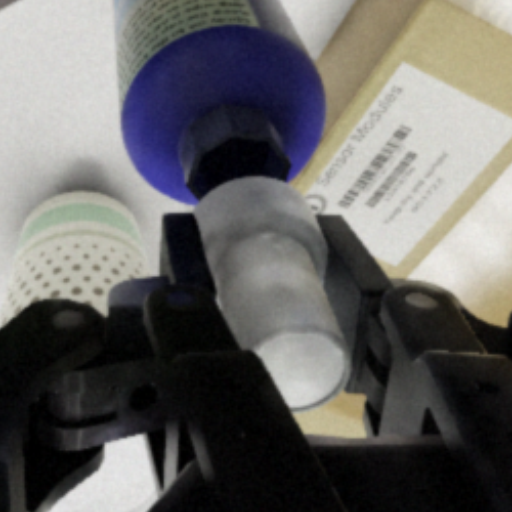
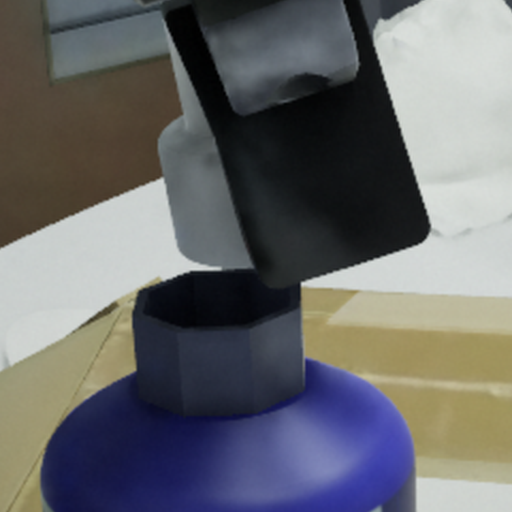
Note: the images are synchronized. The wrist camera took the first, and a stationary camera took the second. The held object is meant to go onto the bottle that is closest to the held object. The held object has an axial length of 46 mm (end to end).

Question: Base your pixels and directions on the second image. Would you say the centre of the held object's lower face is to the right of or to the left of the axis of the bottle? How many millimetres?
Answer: 9 mm right

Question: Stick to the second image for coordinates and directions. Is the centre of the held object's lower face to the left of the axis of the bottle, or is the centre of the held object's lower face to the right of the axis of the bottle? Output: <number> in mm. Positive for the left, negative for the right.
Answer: -9

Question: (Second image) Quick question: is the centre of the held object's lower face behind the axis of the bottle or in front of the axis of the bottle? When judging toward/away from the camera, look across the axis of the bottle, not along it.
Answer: behind

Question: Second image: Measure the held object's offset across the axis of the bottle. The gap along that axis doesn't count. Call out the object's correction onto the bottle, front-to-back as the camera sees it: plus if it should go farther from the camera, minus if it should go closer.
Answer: -3 mm

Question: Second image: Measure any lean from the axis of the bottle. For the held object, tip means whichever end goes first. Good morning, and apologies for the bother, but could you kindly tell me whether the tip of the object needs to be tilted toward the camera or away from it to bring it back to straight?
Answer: Toward

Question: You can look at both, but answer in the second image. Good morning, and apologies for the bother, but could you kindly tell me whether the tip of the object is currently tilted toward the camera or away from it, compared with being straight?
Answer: Away

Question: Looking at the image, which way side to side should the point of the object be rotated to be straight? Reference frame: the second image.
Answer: Left

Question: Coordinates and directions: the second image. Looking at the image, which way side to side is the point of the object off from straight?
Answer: Right
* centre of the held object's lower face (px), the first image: (249, 234)
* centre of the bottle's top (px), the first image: (238, 175)
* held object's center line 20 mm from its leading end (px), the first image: (267, 286)
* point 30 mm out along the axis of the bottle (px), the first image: (265, 265)
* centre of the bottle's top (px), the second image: (217, 298)
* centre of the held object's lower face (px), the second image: (284, 224)
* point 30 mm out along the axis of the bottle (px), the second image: (202, 77)
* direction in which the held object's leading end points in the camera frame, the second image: [0.18, 0.92, 0.35]
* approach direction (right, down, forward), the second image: [0.04, 0.95, 0.31]
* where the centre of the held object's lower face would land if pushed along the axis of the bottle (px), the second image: (287, 285)
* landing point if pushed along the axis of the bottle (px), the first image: (242, 210)
